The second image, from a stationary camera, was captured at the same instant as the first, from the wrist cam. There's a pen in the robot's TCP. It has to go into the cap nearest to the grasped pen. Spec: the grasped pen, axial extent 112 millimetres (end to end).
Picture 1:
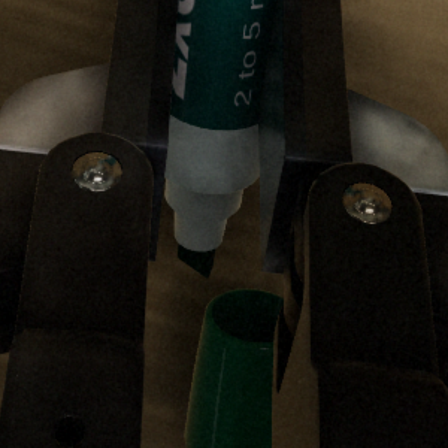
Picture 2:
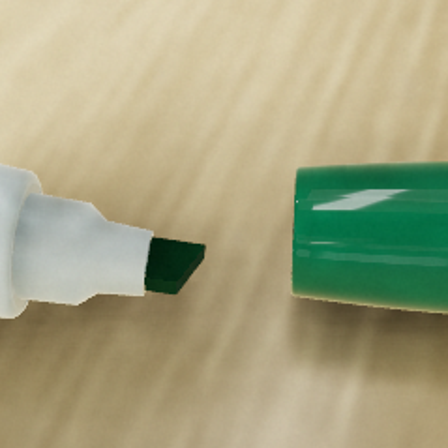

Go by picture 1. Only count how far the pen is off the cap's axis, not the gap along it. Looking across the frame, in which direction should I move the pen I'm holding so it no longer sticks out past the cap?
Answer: To the right.
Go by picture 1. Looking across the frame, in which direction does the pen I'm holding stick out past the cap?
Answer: To the left.
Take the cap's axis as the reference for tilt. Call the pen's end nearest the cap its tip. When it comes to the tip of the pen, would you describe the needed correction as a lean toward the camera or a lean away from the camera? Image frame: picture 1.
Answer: Toward
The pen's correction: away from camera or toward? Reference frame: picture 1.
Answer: Away from the camera.
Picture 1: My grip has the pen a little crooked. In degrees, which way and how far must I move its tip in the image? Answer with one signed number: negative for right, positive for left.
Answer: -1.8°
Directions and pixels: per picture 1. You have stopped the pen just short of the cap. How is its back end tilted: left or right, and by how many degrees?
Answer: Right, 1.8°
